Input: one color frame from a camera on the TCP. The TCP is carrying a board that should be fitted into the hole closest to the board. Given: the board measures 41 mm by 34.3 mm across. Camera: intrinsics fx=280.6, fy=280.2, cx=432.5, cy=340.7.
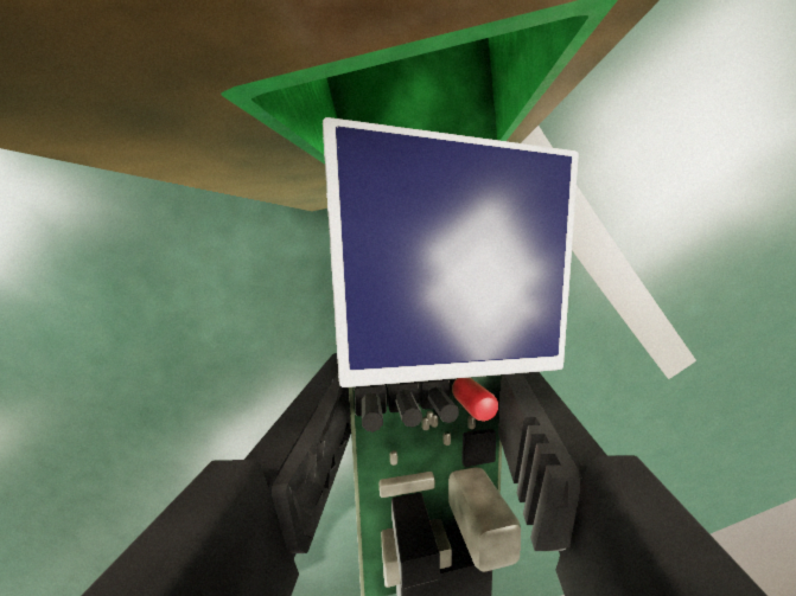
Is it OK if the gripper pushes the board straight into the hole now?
No. Swing the board's rear end 10 degrees right and 12 degrees away from the camera, pivoting on its leading end. Twist it 15 degrees counterclockwise, as seen from its rear end. Then guide it straight in.
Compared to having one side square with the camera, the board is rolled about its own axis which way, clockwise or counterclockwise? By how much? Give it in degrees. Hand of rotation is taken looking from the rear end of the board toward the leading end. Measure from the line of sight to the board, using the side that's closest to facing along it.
clockwise, 13 degrees
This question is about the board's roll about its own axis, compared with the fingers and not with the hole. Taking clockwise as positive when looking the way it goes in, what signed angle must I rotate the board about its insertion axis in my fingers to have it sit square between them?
-14°
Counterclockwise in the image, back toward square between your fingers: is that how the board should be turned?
Yes
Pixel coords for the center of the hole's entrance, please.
(420, 129)
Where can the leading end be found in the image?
(429, 190)
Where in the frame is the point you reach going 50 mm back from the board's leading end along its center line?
(431, 430)
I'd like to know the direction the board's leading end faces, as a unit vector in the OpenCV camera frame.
[-0.01, -0.99, -0.16]
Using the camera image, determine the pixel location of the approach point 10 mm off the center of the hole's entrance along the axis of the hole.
(431, 190)
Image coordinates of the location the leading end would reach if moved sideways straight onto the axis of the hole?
(431, 190)
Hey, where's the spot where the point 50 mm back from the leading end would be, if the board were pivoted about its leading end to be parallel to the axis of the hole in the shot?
(467, 405)
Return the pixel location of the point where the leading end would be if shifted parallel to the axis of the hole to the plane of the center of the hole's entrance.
(418, 130)
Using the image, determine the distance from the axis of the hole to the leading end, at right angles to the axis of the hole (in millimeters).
0 mm
